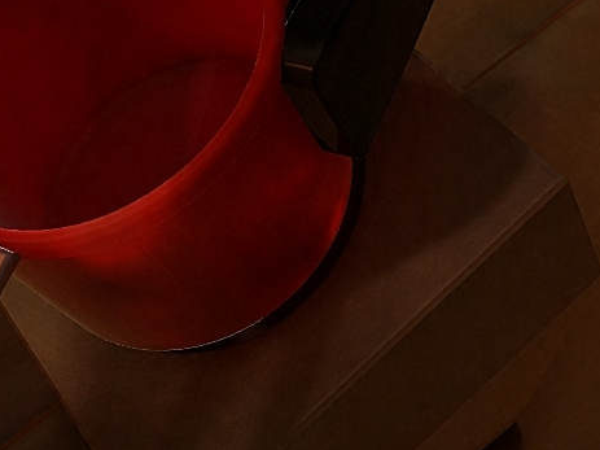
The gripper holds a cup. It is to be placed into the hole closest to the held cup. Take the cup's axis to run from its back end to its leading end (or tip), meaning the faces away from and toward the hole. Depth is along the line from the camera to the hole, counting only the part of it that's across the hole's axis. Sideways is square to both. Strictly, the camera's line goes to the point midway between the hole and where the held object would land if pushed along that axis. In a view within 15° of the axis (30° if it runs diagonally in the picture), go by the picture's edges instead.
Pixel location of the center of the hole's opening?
[205, 189]
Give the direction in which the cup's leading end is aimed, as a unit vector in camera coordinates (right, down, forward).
[0.30, 0.50, 0.81]
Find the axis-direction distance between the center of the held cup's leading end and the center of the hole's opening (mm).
6 mm
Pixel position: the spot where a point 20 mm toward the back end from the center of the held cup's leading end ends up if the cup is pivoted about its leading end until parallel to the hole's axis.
[124, 132]
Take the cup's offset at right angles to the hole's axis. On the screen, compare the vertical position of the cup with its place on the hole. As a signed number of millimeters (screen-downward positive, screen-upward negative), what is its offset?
+2 mm
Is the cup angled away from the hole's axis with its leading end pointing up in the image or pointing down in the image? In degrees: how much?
down, 5°
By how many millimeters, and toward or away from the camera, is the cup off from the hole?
3 mm toward the camera.
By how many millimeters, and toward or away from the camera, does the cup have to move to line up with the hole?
3 mm away from the camera.
